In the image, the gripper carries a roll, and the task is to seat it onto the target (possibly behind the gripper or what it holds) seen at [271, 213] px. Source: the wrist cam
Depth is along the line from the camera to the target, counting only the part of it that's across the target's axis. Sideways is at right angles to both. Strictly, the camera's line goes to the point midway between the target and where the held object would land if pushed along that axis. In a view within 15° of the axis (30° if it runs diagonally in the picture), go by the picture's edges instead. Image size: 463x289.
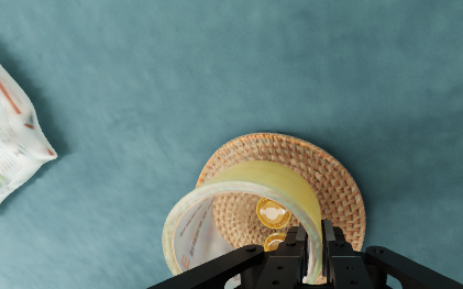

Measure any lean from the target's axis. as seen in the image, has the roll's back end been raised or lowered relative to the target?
it's been lowered.
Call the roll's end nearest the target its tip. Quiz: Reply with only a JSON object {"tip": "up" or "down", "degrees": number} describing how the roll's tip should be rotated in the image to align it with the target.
{"tip": "down", "degrees": 11}
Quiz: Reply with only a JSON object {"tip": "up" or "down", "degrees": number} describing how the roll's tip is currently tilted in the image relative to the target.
{"tip": "up", "degrees": 11}
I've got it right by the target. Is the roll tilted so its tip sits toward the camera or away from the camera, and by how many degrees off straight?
Tip away from the camera, 8°
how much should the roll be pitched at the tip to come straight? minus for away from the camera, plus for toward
+8°
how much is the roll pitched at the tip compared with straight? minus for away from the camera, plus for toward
-8°
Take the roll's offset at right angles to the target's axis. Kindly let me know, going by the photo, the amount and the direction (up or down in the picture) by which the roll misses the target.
Up, 1.8 mm
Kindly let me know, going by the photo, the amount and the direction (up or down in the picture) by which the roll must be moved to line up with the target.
Down, 1.8 mm
